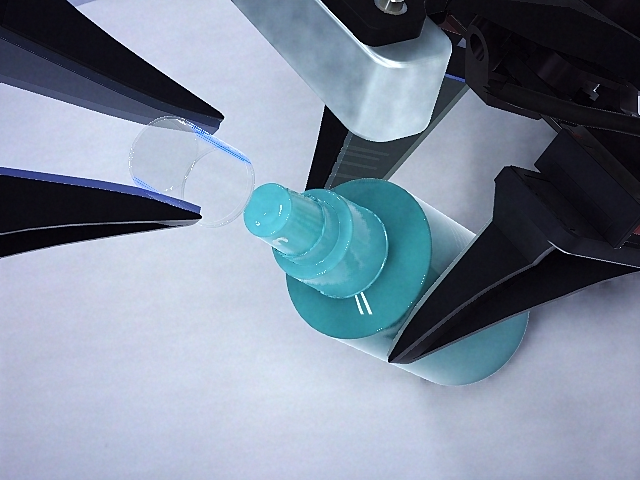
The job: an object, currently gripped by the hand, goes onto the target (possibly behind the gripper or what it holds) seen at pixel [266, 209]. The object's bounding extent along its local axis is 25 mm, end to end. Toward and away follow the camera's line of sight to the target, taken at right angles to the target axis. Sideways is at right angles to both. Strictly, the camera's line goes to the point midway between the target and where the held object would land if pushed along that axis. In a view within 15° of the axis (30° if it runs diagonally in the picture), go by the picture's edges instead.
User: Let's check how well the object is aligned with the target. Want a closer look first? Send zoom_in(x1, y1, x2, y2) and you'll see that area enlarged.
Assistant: zoom_in(120, 110, 330, 320)
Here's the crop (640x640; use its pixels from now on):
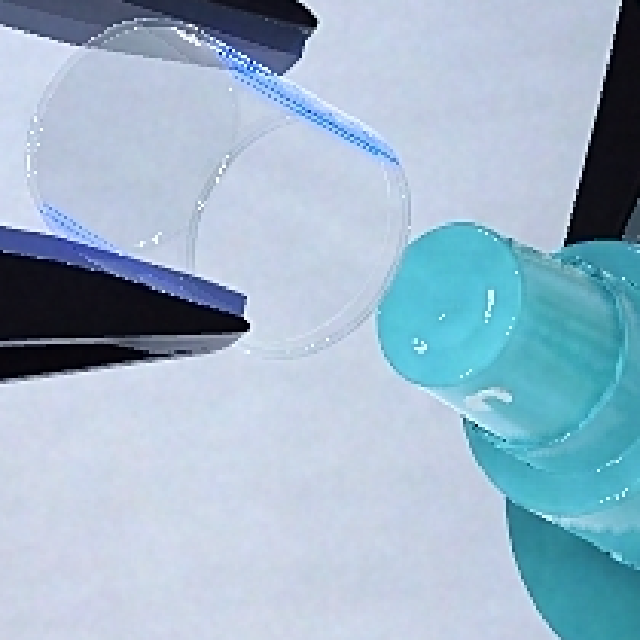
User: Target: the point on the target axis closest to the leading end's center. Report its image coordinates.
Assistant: (279, 212)
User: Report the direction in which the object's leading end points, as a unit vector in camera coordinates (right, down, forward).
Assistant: [0.46, 0.27, 0.85]
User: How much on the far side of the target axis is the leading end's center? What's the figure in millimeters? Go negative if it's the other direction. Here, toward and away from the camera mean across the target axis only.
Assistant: -2.8
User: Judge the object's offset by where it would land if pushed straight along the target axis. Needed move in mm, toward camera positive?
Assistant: -2.8 mm
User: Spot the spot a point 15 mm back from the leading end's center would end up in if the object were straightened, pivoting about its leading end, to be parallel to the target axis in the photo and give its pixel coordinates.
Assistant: (190, 176)
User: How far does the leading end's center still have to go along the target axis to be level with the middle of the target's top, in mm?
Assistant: 24.8 mm
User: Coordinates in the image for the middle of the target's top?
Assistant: (445, 302)
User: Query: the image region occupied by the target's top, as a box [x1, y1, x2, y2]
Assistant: [372, 220, 519, 385]
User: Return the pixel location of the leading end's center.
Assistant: (298, 235)
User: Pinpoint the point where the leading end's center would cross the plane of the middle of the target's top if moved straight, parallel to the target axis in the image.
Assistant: (464, 324)
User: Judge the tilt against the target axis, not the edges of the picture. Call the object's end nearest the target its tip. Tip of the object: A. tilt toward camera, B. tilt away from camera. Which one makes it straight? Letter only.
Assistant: A
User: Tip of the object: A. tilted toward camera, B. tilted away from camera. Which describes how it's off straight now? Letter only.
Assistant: B
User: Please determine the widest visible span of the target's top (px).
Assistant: 174
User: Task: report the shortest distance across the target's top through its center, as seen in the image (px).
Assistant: 137
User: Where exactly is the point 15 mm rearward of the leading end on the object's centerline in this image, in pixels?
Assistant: (199, 177)
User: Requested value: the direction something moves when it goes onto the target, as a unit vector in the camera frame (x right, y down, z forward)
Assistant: [0.51, 0.28, 0.82]
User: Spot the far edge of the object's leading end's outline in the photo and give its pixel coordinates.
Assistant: (208, 185)
